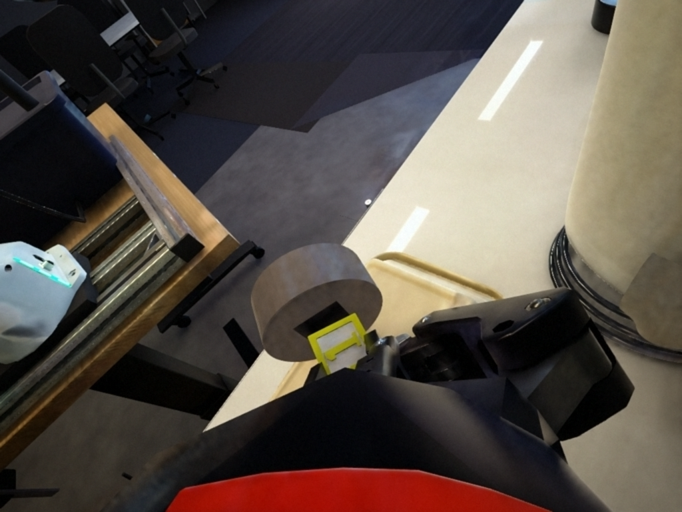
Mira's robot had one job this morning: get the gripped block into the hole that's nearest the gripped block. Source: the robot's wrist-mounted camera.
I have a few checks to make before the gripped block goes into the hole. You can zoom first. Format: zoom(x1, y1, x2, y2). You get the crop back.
zoom(270, 230, 430, 390)
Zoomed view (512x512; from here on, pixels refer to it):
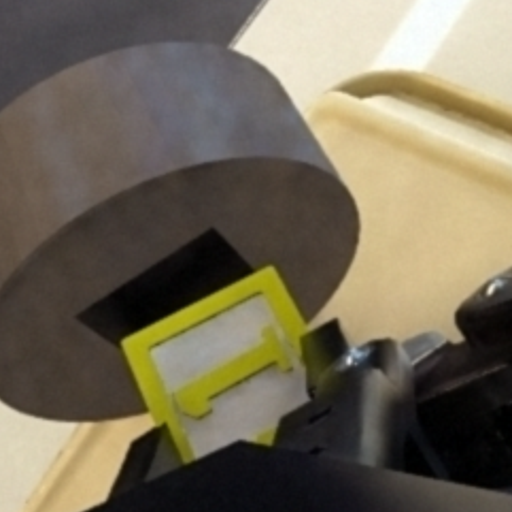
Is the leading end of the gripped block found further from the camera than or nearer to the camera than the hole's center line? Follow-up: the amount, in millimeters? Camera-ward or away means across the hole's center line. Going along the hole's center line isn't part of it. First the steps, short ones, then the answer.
Leading end at (213, 339), hole at (180, 304)
Gap along the axis ≈ 16.0 mm
Pushed straight in, it lands at (182, 271)
Its miss has a component of 28.9 px nearer to the camera
Scale that way ≈ 2.72 px/mm
Offset = 28.9 / 2.72 = 10.6 mm
Final answer: nearer, 10.6 mm
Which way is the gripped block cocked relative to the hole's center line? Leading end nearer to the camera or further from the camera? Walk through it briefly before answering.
Leading end at (213, 339)
20 mm back along its center line: (260, 436)
If it were straight, that would be at (257, 435)
The difference has a component of 1.9 px further from the camera
At about 2.42 px/mm, that's 1.9 / 2.42 = 0.8 mm
Its rear end leans asin(0.8 / 20) = 2° that way, so its leading end points nearer to the camera
Final answer: nearer
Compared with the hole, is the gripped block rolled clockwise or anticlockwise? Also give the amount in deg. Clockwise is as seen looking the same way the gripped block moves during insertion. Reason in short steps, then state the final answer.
Across its leading end, its midline runs from (141, 376) to (283, 303)
Matched to the hole, that would run from (148, 382) to (279, 296)
So it's rolled about 13° clockwise
Final answer: clockwise, 13°
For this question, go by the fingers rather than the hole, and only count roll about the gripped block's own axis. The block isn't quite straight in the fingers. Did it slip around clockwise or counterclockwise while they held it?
It slipped around clockwise, 10 degrees.
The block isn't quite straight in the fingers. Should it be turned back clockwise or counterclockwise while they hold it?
It should be turned back counterclockwise, 10 degrees.
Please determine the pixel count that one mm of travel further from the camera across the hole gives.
2.6
